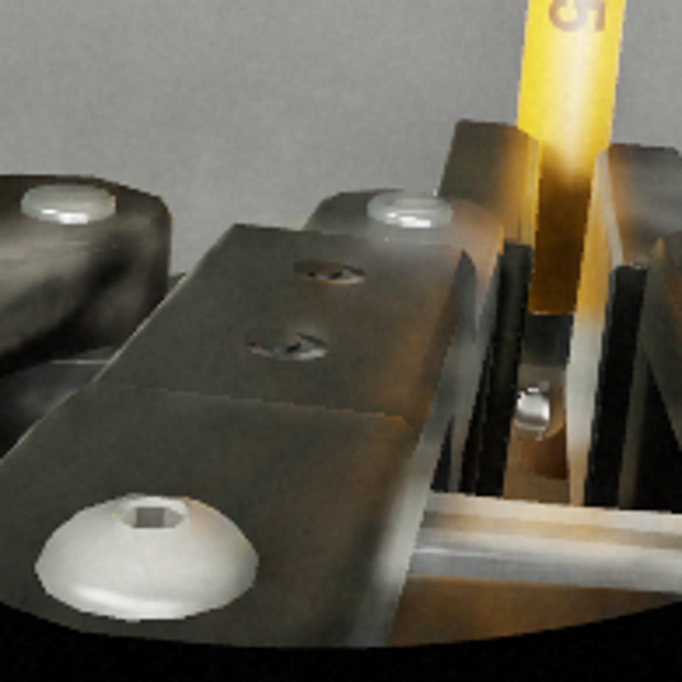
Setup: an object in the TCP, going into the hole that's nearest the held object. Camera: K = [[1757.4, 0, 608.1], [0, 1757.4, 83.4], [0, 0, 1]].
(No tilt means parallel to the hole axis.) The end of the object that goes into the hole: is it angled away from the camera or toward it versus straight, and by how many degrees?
Toward the camera, 11.7°
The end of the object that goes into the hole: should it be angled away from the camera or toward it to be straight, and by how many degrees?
Away from the camera, 11.7°
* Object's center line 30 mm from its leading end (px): (567, 78)
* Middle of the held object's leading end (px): (532, 431)
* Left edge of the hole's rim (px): (516, 452)
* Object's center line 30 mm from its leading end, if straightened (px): (501, 99)
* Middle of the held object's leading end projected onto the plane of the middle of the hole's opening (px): (533, 446)
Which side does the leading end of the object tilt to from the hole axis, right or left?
Left
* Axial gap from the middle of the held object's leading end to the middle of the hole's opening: 2 mm
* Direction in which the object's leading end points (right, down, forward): [-0.10, 0.98, 0.16]
